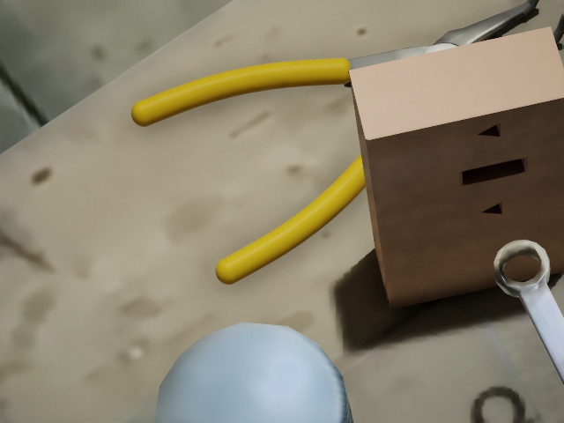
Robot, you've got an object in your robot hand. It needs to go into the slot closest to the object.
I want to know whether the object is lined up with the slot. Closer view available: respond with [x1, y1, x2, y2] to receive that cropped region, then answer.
[254, 113, 564, 423]
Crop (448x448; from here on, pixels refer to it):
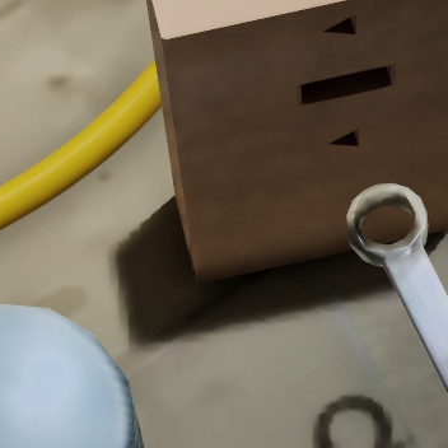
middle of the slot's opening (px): (346, 85)
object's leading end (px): (371, 192)
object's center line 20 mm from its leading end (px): (411, 271)
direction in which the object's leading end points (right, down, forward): [-0.35, -0.79, 0.51]
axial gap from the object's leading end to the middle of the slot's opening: 26.1 mm
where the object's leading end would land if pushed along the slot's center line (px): (341, 86)
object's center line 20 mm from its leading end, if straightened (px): (394, 277)
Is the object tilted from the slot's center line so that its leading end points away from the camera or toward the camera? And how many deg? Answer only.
0 degrees
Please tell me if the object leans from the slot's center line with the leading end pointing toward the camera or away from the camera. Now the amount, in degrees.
0 degrees
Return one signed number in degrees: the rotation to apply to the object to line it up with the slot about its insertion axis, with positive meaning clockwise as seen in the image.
4
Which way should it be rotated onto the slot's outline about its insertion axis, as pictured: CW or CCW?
CW
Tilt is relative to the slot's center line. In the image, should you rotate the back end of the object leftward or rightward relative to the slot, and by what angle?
Leftward, 10°
